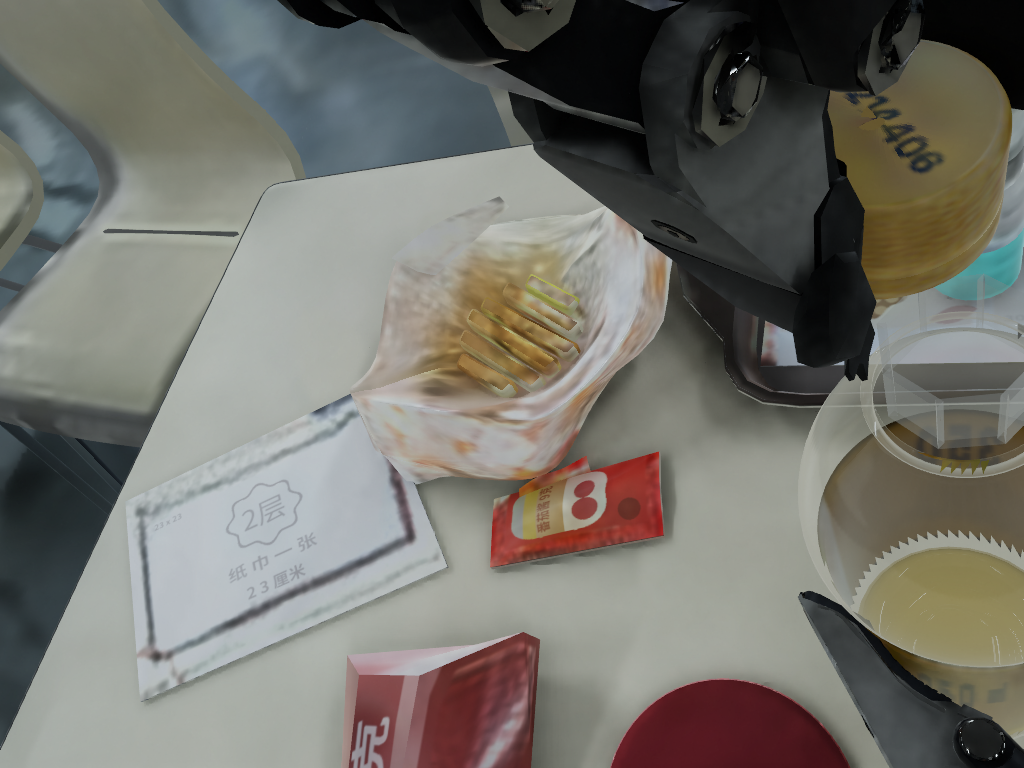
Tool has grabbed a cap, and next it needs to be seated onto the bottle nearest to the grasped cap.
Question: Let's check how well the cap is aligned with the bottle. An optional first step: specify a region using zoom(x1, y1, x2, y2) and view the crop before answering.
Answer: zoom(524, 0, 1024, 500)
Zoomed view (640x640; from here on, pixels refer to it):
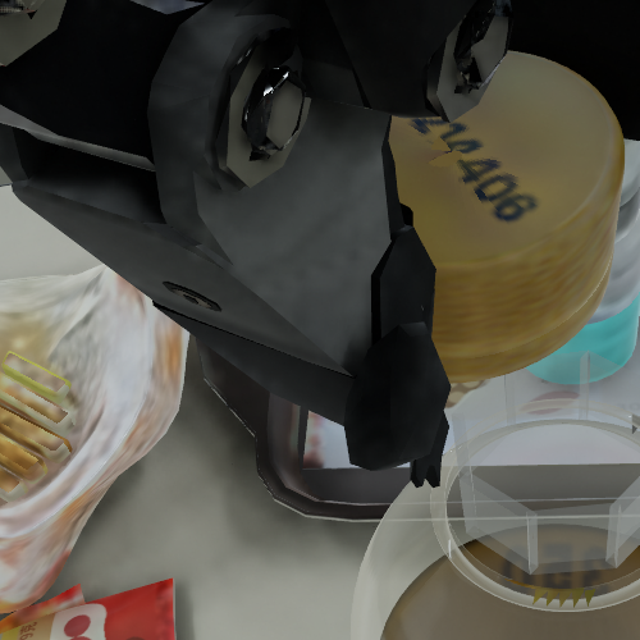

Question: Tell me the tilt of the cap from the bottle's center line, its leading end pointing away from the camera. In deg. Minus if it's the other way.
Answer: +2

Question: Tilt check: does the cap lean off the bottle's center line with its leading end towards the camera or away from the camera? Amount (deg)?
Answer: Away, 2°

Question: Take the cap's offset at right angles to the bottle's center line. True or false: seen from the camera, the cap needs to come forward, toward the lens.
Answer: True

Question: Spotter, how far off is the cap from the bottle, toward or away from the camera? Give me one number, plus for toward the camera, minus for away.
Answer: -5.7 mm

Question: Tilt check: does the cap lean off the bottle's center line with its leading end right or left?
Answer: Left

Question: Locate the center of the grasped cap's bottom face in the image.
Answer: (451, 270)

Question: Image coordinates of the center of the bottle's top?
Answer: (560, 433)

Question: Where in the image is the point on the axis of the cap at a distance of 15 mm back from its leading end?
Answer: (451, 168)

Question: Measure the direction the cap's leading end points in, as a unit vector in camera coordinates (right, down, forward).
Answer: [0.34, 0.48, 0.81]

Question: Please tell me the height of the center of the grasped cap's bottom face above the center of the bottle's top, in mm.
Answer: 23.7 mm

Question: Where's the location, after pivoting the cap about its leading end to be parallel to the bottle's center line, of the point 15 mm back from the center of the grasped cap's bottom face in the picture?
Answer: (442, 166)

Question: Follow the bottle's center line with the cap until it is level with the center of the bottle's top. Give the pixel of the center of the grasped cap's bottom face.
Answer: (463, 398)
